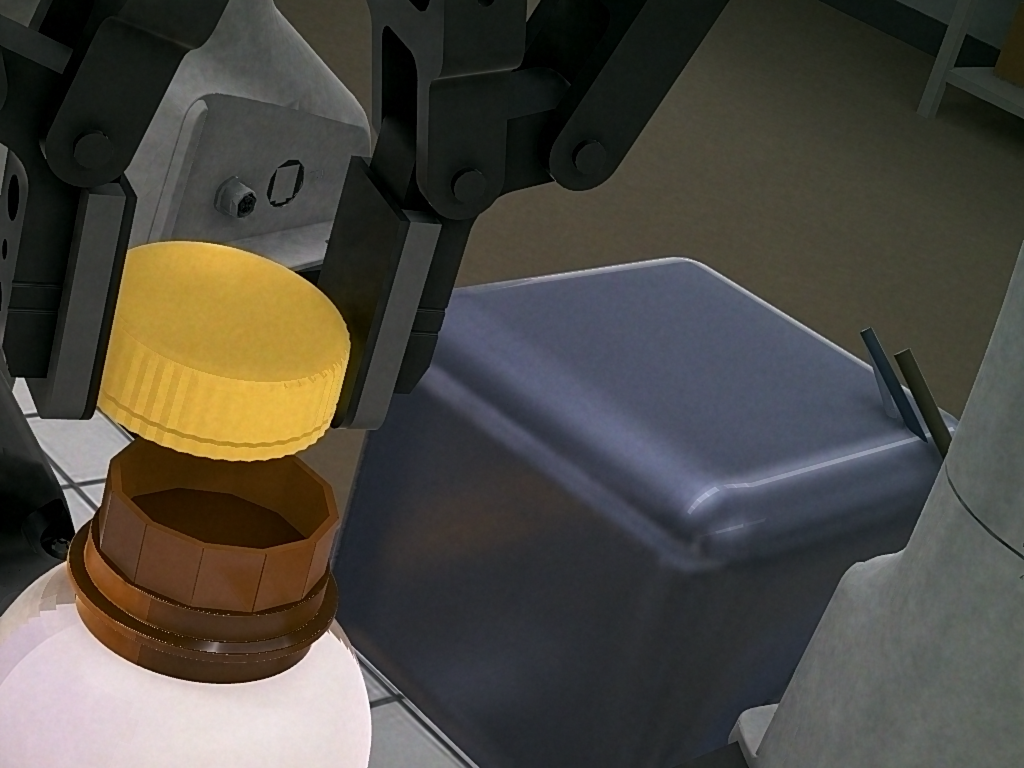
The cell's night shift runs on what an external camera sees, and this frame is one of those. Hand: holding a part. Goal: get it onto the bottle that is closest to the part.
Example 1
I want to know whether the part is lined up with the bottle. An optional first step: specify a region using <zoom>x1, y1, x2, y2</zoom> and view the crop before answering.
<zoom>0, 240, 460, 700</zoom>
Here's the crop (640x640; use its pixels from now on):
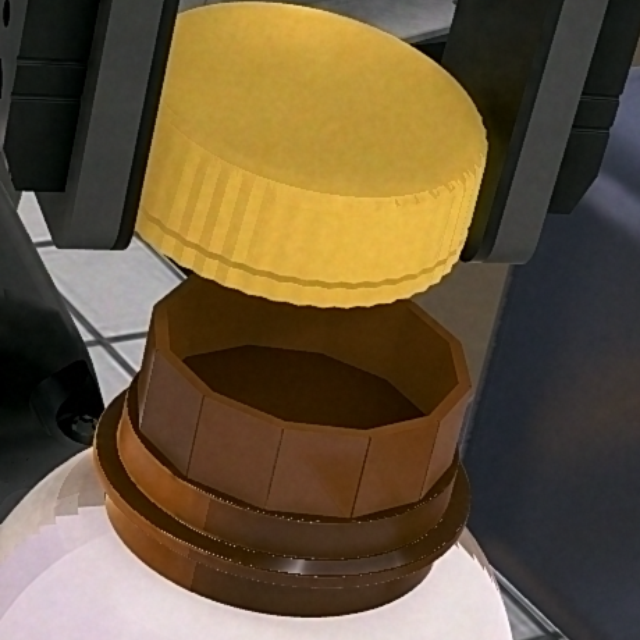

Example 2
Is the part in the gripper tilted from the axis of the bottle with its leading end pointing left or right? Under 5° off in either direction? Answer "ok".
ok

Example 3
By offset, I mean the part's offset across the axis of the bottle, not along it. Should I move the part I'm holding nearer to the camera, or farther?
I should move it nearer.

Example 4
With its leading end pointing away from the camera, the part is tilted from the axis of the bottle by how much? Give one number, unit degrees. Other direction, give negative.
5

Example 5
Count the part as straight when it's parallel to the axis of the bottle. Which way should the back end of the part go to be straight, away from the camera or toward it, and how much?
Away from the camera, 5 degrees.
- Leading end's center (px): (285, 197)
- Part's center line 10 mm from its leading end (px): (306, 121)
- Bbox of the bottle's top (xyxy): [153, 262, 470, 435]
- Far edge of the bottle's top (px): (329, 269)
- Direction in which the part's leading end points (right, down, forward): [-0.31, 0.81, 0.50]
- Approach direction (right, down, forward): [-0.26, 0.87, 0.43]
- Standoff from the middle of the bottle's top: 8.8 mm
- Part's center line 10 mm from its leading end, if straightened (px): (303, 116)
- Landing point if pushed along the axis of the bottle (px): (269, 267)
